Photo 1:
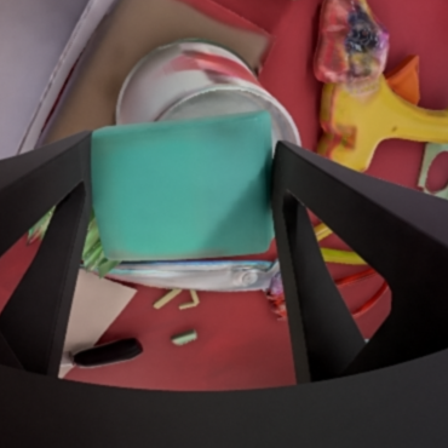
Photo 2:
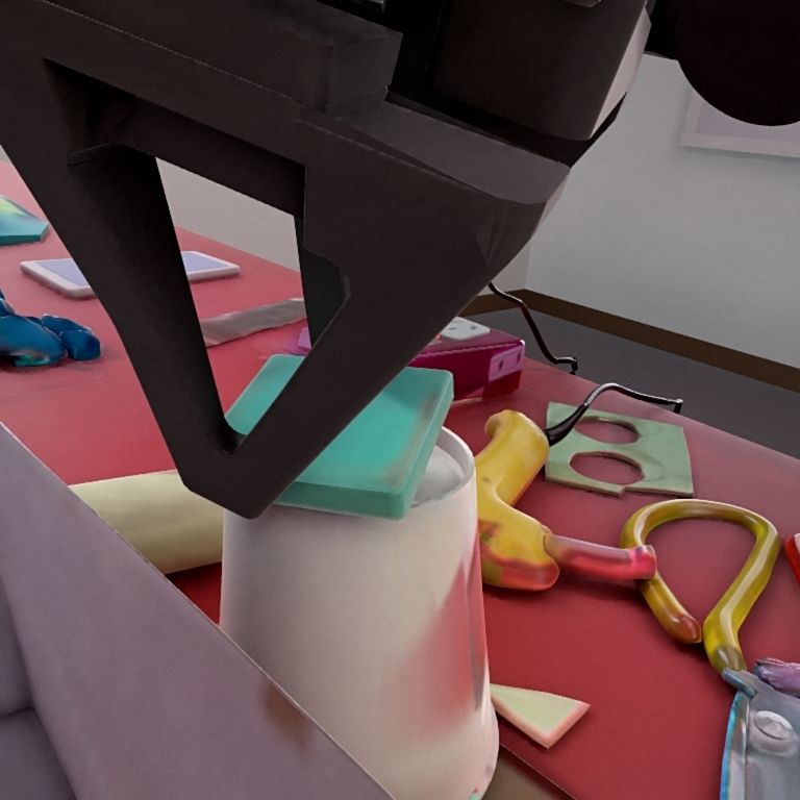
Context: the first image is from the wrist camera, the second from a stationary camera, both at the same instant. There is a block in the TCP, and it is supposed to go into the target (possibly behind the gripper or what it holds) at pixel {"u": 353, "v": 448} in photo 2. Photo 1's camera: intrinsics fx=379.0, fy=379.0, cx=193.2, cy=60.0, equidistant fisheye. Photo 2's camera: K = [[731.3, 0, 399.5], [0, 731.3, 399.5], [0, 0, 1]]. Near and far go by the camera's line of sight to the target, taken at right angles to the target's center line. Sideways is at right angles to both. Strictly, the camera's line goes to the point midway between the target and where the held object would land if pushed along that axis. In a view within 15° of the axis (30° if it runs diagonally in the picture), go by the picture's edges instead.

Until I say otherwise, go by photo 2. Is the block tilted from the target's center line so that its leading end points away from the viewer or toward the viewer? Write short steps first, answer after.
If it were straight, the block would be seen about 65° from end-on
It's seen about 56° from end-on
Its back end leans 65 - 56 = 9° toward the viewer, so its leading end points away from the viewer
=> Away
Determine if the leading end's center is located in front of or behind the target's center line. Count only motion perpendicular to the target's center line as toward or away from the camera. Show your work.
Photo 2: leading end at (339, 440), target at (353, 448)
Photo 1: leading end at (191, 187), target at (222, 173)
Let g be the gap along the axis, d the offset away from photo 2's camera, and s the offset to the right in photo 2
s ≈ -3.0 mm
In photo 2 it looks 1.5 mm out along the axis: 0.9 g + 0.44 d = 1.5
In photo 1 it looks -9.5 mm across the axis (right is positive): 0.97 d - 0.22 s = -9.5
Solving: g = 6.8 mm, d = -10.5 mm
=> In front
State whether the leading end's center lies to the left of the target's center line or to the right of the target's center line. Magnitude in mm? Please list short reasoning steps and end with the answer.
Leading end at (339, 440), target at (353, 448)
Gap along the axis ≈ 6.8 mm
Pushed straight in, it lands at (337, 470)
Its miss has a component of 14.2 px to the left
Scale that way ≈ 4.77 px/mm
Offset = 14.2 / 4.77 = 3.0 mm
=> 3.0 mm left
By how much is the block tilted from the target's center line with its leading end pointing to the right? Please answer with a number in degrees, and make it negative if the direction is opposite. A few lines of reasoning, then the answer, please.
Leading end at (339, 440)
10 mm back along its center line: (338, 397)
If it were straight, that would be at (342, 393)
The difference has a component of 3.3 px to the left
At about 5.17 px/mm, that's 3.3 / 5.17 = 0.6 mm
Its back end leans asin(0.6 / 10) = 3° that way, so its leading end points to the right
=> 3
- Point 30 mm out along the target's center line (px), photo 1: (256, 223)
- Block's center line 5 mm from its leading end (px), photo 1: (191, 195)
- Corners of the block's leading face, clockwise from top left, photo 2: (280, 374), (453, 394), (419, 530), (194, 497)
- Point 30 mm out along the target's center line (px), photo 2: (362, 315)
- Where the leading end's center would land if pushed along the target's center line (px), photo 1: (186, 177)
